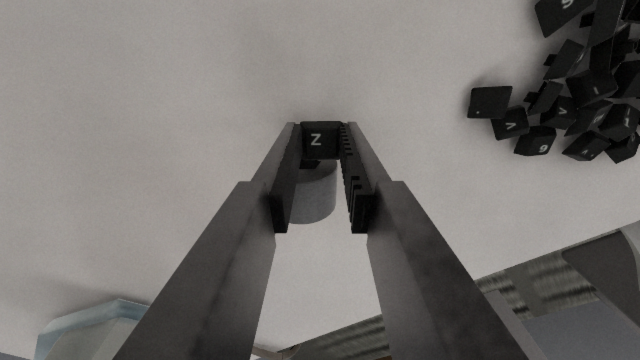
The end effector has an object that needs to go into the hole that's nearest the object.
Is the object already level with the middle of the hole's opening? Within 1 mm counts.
No
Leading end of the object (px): [321, 161]
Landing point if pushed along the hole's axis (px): [321, 166]
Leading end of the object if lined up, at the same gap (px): [300, 157]
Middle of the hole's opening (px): [301, 162]
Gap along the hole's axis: 3.0 mm
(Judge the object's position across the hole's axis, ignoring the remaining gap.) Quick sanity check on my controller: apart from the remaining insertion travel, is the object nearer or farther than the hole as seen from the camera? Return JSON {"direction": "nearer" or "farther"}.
{"direction": "nearer"}
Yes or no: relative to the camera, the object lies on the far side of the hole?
No
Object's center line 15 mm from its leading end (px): [321, 130]
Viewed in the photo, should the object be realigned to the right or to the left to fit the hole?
Left
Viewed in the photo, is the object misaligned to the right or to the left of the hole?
Right
